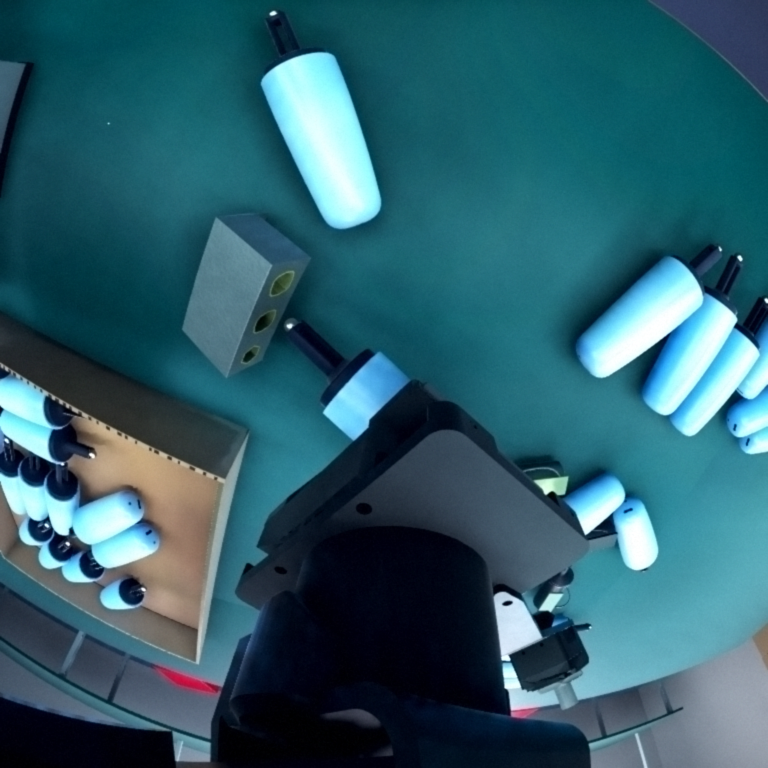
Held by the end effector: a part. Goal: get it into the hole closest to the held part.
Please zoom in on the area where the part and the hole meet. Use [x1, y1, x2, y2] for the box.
[230, 250, 350, 370]
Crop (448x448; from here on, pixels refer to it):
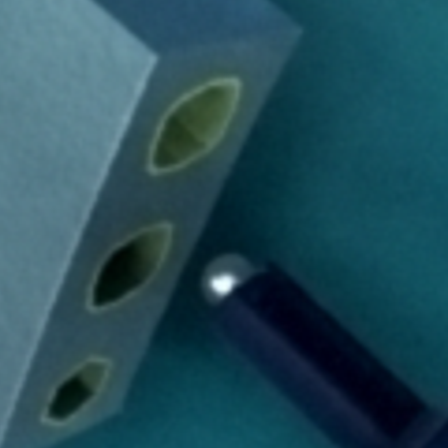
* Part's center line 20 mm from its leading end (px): x=317, y=365
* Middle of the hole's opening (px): x=130, y=267
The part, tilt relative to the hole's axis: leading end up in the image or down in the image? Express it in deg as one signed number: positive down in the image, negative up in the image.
-1
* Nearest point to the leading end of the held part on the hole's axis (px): x=175, y=310
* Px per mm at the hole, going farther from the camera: 3.1
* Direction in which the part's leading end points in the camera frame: [-0.73, -0.68, 0.00]
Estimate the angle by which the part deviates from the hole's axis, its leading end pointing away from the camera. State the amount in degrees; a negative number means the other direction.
-6
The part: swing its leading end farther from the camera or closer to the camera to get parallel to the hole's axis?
Farther
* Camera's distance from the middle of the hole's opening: 19.6 cm
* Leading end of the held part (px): x=210, y=264
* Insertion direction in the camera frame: [-0.74, -0.66, 0.10]
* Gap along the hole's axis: 9.3 mm
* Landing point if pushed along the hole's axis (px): x=164, y=222
